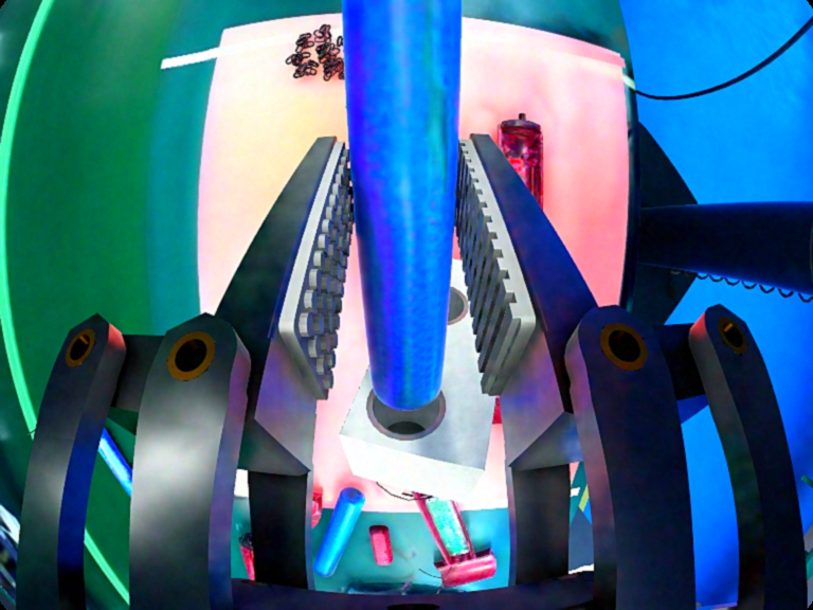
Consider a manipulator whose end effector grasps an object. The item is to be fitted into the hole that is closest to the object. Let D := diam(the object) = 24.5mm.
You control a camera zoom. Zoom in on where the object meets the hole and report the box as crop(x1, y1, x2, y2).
crop(200, 110, 630, 540)
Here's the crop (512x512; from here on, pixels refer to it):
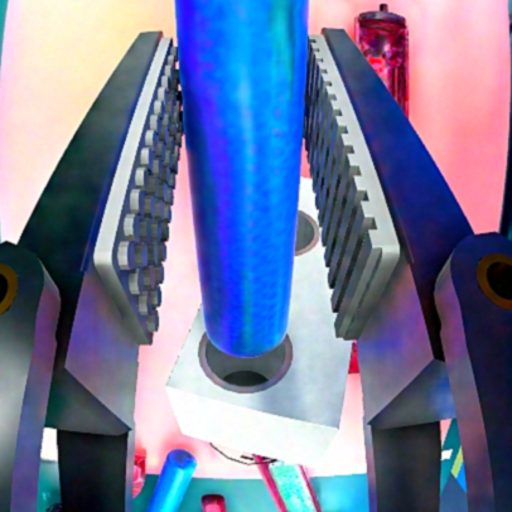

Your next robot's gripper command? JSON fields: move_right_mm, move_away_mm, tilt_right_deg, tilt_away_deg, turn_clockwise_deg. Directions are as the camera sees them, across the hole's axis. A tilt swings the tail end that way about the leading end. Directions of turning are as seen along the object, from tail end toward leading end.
{"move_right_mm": -0.2, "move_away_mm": 0.2, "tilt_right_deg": 1, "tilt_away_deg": -6, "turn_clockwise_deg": 0}

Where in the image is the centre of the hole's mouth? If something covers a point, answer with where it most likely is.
[245, 350]

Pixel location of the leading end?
[246, 328]

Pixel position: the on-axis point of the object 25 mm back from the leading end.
[245, 267]

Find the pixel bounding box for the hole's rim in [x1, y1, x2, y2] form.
[205, 318, 285, 386]

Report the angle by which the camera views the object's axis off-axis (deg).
39

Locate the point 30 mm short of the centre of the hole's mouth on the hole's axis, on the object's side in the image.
[246, 295]

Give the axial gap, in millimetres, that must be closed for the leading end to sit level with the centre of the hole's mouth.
14 mm

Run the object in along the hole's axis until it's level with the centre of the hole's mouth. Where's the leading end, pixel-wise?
[246, 351]
